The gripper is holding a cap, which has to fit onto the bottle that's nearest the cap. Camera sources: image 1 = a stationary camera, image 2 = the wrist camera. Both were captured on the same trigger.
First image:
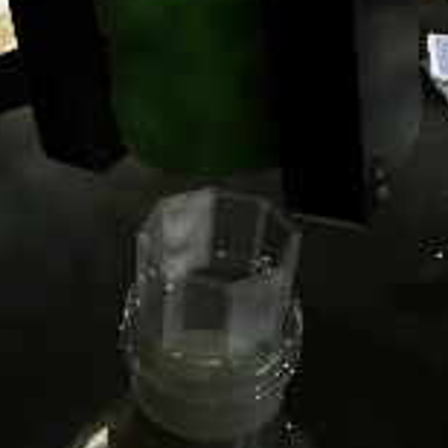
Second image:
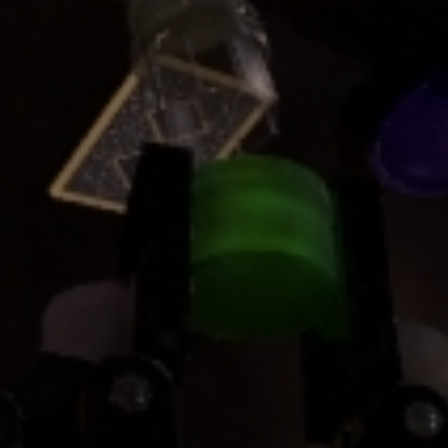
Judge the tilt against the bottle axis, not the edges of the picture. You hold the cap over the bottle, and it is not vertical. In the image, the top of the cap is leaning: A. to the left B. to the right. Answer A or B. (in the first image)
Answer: A
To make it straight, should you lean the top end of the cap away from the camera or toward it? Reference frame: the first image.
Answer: toward
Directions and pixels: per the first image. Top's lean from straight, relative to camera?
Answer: 2° away from the camera.
